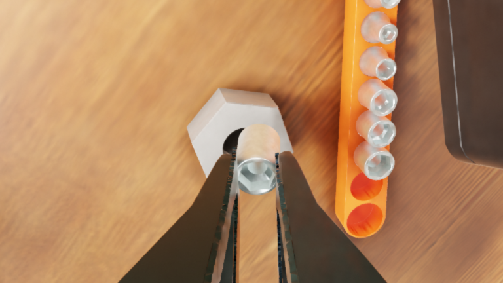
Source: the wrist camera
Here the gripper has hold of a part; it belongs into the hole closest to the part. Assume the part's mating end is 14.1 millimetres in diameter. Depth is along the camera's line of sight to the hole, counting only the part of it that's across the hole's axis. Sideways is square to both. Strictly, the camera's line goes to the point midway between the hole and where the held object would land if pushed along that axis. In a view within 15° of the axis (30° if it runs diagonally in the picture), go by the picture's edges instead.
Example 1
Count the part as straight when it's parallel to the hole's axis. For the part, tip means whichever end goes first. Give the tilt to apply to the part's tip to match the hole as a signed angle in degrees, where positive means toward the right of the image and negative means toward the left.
-17°

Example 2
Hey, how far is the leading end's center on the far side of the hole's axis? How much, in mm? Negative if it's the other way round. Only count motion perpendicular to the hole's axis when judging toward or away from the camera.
-9.4

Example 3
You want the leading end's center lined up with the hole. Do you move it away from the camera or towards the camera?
Away

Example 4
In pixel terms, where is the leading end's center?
(259, 141)

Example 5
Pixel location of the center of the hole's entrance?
(244, 148)

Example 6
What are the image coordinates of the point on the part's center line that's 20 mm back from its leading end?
(257, 176)

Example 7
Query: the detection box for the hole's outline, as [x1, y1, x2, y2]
[222, 127, 265, 168]

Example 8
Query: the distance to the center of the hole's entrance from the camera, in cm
21.2 cm

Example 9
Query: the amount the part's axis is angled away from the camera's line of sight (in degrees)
32°

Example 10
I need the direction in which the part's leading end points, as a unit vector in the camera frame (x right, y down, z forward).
[0.04, -0.53, 0.84]

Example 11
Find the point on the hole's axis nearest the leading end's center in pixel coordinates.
(255, 171)

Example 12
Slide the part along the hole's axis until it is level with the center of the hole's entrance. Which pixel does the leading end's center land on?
(247, 120)

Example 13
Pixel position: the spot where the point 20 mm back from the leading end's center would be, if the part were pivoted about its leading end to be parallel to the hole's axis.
(274, 167)
